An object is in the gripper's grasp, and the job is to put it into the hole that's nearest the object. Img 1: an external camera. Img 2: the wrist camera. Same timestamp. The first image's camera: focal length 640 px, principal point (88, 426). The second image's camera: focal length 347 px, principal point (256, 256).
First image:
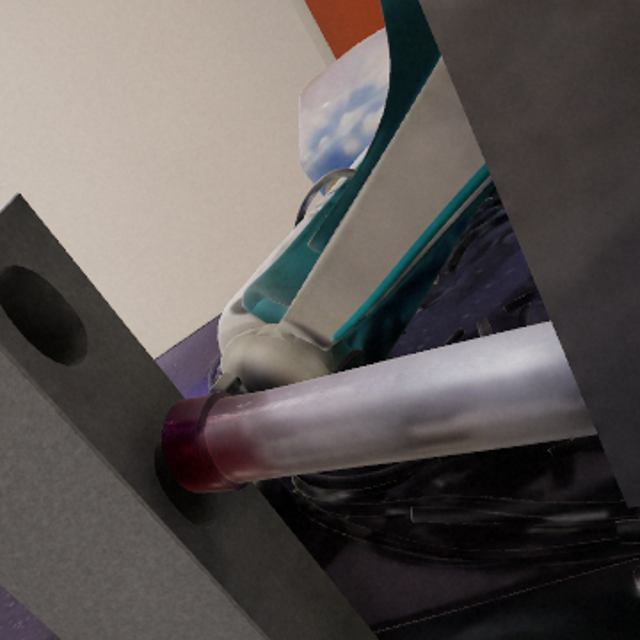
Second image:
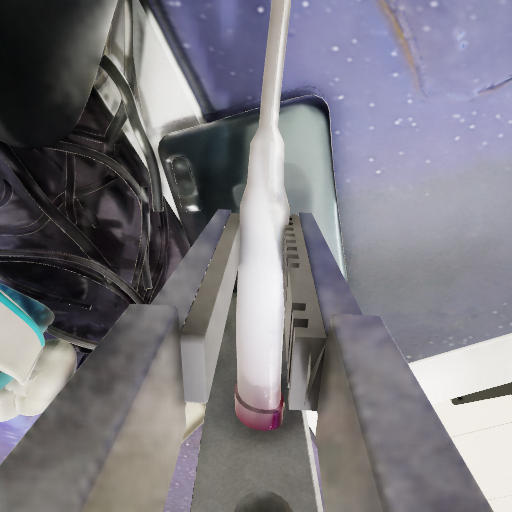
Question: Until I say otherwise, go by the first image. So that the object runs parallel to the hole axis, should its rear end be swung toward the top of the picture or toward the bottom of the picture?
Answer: up
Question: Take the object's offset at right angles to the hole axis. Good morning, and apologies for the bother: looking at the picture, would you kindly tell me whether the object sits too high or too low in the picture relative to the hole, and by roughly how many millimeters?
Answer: Too high, by 4.5 mm
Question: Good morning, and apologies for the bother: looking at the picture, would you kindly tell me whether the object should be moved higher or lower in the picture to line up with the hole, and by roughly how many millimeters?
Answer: Lower, by 4.5 mm
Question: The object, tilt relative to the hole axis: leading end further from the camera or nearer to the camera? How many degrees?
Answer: further, 8°
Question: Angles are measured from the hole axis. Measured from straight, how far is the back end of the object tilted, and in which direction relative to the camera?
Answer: 8°, toward the camera
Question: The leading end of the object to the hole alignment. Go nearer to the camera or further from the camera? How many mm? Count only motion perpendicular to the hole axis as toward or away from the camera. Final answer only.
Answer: further, 2.9 mm
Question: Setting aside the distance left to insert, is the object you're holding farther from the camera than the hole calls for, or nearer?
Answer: Nearer
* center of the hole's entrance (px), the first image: (187, 481)
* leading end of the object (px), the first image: (191, 447)
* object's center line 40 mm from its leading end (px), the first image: (502, 394)
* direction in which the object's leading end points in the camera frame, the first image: [-0.76, 0.17, 0.63]
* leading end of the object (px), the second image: (258, 412)
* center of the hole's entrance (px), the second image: (260, 407)
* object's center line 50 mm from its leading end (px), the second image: (265, 256)
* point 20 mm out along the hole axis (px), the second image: (247, 360)
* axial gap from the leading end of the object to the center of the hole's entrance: 4.3 mm
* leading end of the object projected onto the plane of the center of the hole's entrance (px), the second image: (261, 421)
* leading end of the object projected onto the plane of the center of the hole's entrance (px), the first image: (167, 458)
